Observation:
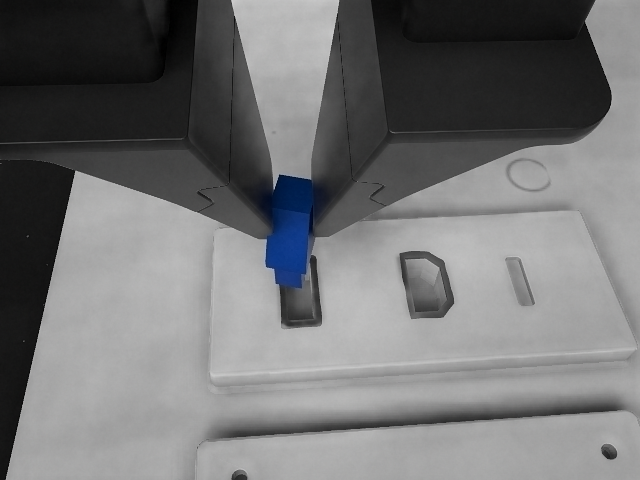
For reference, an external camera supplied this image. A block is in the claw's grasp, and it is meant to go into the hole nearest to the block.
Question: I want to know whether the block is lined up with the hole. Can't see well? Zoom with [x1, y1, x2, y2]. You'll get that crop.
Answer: [200, 150, 410, 360]
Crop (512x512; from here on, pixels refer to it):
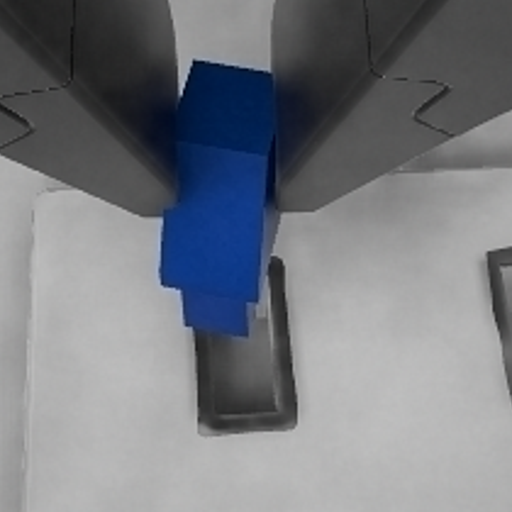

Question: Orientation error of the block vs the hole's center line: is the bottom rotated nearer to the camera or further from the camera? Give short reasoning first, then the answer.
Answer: Bottom at [235, 258]
20 mm back along its center line: [231, 146]
If it were straight, that would be at [232, 141]
The difference has a component of 5.0 px nearer to the camera
At about 8.09 px/mm, that's 5.0 / 8.09 = 0.6 mm
Its upper end leans asin(0.6 / 20) = 2° that way, so its bottom points further from the camera
So: further

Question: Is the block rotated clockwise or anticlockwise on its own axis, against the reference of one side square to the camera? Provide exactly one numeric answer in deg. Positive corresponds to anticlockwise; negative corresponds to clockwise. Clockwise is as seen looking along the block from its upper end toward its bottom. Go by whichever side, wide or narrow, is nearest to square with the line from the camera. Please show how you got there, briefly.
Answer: Across its bottom, its midline runs from [204, 253] to [266, 264]
Square to the camera, that would run from [203, 260] to [267, 257]
So it's rolled about 15° clockwise
So: -15

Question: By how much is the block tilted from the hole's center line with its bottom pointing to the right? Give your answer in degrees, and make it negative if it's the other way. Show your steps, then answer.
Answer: Bottom at [235, 258]
20 mm back along its center line: [231, 146]
If it were straight, that would be at [232, 141]
The difference has a component of 1.1 px to the left
At about 10.41 px/mm, that's 1.1 / 10.41 = 0.1 mm
Its upper end leans asin(0.1 / 20) = 0° that way
So: 0

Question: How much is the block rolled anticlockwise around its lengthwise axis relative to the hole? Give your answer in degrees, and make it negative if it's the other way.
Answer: -16

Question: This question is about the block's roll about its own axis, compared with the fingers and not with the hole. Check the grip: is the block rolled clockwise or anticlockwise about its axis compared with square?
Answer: clockwise

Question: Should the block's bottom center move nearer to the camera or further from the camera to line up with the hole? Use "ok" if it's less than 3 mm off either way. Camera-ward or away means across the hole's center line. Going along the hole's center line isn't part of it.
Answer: ok

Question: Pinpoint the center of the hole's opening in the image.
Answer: [242, 341]

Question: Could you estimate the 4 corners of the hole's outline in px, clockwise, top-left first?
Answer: [207, 274], [269, 271], [280, 412], [214, 416]

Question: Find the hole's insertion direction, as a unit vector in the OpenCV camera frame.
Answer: [-0.02, 0.59, 0.81]

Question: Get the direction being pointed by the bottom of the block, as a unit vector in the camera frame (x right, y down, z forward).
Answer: [-0.01, 0.56, 0.83]

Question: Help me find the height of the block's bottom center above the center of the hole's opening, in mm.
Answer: 18.0 mm

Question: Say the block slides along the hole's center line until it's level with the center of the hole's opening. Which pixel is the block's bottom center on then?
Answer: [238, 345]

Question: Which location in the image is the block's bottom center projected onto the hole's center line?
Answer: [240, 254]
